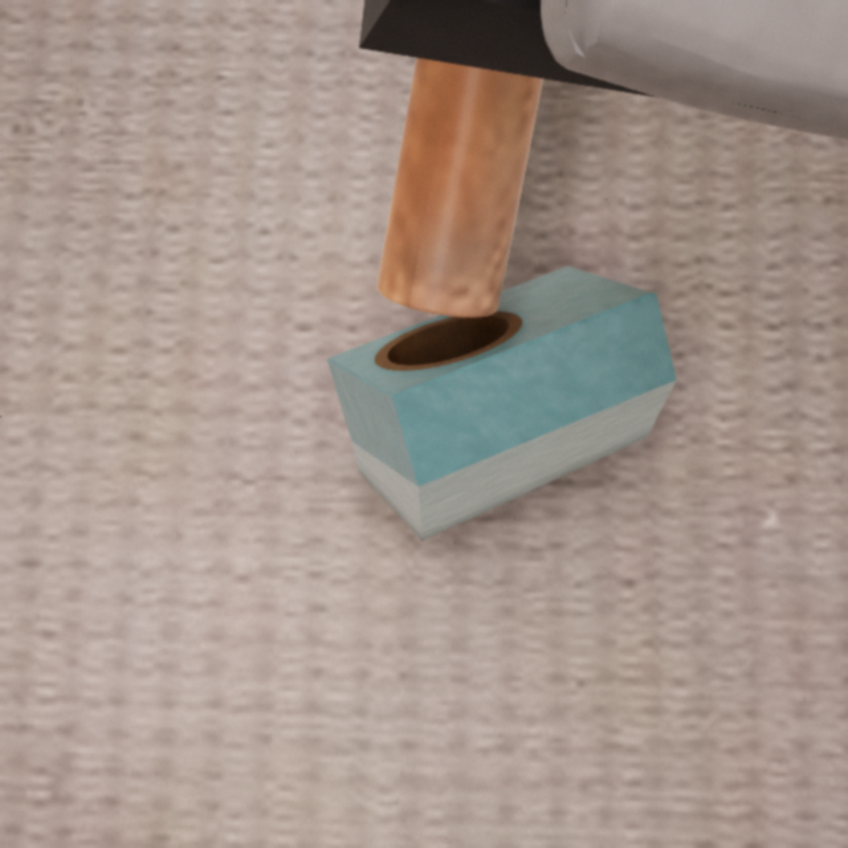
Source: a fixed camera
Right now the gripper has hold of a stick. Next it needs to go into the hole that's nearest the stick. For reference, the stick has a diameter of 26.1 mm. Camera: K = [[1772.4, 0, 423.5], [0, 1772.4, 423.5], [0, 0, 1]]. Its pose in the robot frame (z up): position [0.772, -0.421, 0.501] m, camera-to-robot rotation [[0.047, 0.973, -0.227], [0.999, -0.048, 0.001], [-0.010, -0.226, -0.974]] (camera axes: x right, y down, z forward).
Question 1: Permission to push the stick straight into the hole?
No. Swing the stick's tail end 25° to the left, pivoting on its leading end. Then guide it straight in.

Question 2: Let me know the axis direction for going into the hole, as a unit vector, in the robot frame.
[0.82, 0.22, -0.53]

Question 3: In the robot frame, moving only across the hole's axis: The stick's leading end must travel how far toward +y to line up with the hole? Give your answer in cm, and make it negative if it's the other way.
0.00

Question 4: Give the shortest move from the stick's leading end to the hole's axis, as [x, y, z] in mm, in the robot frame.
[0.2, 0.0, 0.3]

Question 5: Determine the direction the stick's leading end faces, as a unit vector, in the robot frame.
[0.83, -0.22, -0.51]

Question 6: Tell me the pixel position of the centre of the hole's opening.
[448, 340]

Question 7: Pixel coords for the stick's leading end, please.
[437, 300]

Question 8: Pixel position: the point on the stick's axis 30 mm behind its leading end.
[462, 160]

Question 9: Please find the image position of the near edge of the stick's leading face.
[441, 316]

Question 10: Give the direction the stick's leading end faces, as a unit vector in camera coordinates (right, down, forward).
[-0.17, 0.94, 0.30]

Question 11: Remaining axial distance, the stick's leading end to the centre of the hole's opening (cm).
0.91 cm

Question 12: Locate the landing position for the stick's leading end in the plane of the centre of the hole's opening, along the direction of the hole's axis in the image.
[448, 339]

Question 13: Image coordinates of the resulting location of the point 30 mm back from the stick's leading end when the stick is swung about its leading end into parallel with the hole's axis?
[399, 164]
